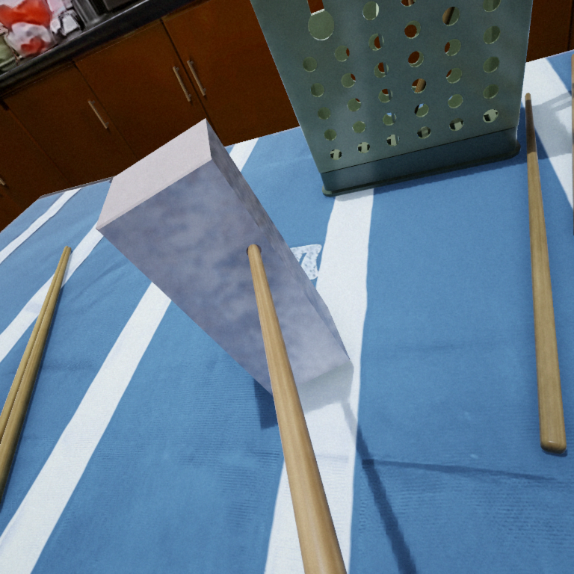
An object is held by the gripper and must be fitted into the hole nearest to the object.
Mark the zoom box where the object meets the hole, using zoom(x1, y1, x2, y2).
zoom(200, 220, 310, 330)
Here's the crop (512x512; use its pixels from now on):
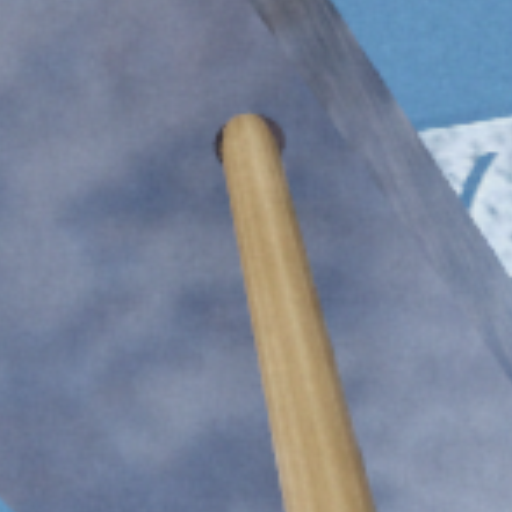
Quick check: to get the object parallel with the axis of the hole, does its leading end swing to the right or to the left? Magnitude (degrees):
left, 1°
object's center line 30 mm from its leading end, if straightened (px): (315, 415)
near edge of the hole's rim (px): (242, 114)
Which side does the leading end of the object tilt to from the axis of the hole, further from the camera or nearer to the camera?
further
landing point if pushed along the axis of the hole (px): (239, 107)
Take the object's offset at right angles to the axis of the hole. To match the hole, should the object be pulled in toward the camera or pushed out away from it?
Pushed out
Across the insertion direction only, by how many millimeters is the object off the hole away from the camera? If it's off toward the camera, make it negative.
-3.2 mm
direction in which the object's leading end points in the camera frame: [-0.18, -0.57, 0.80]
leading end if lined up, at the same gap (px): (255, 165)
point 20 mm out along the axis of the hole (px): (292, 317)
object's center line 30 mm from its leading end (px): (303, 391)
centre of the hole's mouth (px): (249, 144)
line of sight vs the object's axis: 30°
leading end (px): (245, 128)
